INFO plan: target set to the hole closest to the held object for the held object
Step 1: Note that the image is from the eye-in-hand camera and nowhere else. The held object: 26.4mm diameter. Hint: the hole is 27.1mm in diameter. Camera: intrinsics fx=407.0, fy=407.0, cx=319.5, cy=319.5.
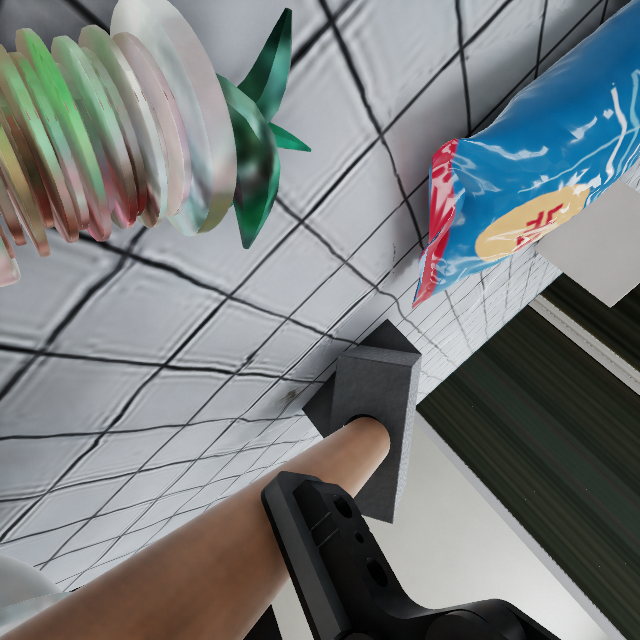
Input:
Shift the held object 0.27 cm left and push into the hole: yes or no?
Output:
No. Tilt the held object's rear end 6° down in the image, pivoting on its leading end. Then make that move, and slide it straight in.
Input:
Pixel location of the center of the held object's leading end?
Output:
(367, 440)
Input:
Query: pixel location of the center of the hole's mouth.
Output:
(364, 437)
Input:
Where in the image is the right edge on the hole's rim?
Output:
(387, 440)
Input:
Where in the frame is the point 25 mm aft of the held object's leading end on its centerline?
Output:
(355, 450)
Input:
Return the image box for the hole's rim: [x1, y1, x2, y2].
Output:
[341, 414, 387, 460]
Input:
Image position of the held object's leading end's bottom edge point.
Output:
(366, 464)
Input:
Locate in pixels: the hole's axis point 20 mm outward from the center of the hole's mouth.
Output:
(355, 449)
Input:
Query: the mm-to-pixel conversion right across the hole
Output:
1.7
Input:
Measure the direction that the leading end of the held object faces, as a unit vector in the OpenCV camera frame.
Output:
[0.34, 0.07, 0.94]
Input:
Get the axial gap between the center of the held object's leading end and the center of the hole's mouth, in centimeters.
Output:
0.49
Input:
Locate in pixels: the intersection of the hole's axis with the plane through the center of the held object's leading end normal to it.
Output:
(362, 440)
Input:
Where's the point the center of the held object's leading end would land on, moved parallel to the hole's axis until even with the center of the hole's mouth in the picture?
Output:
(369, 437)
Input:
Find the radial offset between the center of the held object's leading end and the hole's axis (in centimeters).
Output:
0.27
